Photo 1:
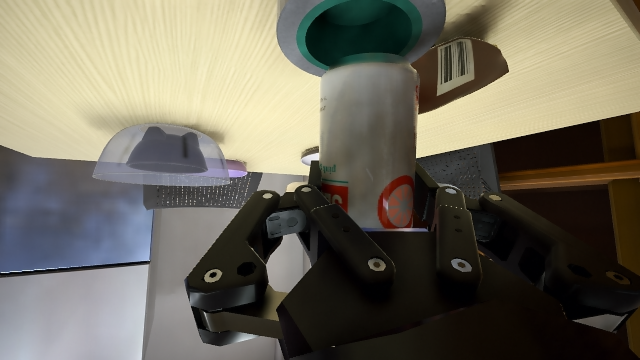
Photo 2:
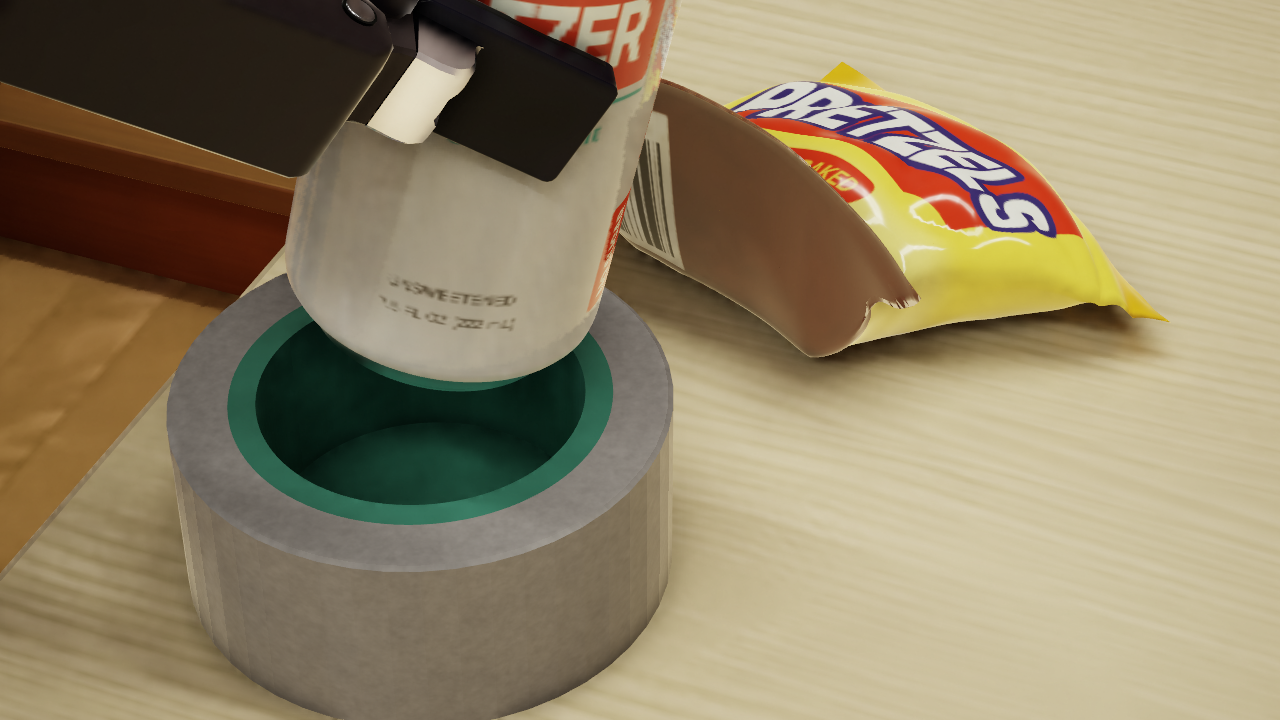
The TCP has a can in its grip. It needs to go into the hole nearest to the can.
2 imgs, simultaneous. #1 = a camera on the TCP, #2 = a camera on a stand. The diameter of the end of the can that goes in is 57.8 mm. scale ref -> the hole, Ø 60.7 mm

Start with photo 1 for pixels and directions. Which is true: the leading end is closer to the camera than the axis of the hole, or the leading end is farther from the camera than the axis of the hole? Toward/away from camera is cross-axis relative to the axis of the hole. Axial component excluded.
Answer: Farther

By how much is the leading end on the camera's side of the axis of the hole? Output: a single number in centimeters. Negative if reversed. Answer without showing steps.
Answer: -0.48

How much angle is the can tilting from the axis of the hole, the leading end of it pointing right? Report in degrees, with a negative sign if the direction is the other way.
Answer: 3

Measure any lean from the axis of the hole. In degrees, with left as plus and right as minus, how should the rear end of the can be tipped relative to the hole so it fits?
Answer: -3°

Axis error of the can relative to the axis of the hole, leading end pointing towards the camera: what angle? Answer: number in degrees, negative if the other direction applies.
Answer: 12

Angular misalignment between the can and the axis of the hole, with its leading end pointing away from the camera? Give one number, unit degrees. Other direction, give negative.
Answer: -12

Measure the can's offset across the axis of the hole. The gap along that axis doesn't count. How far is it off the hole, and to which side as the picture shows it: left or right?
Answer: 6.1 mm to the right

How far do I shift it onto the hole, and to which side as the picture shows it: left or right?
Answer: 6.1 mm to the left
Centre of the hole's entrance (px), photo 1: (357, 41)
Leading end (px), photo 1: (368, 67)
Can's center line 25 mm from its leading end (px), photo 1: (367, 110)
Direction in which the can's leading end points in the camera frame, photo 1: [0.01, -0.99, -0.11]
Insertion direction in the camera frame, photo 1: [0.00, -0.99, 0.11]
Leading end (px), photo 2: (434, 310)
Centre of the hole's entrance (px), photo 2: (420, 393)
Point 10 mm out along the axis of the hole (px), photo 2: (418, 351)
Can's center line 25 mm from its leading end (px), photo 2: (458, 202)
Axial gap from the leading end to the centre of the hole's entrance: 1.37 cm
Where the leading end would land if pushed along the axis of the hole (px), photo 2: (438, 367)
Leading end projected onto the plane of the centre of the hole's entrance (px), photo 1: (367, 45)

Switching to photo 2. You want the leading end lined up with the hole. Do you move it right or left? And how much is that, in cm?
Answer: 0.35 cm left

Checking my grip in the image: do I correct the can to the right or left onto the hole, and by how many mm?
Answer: Left, 3.5 mm
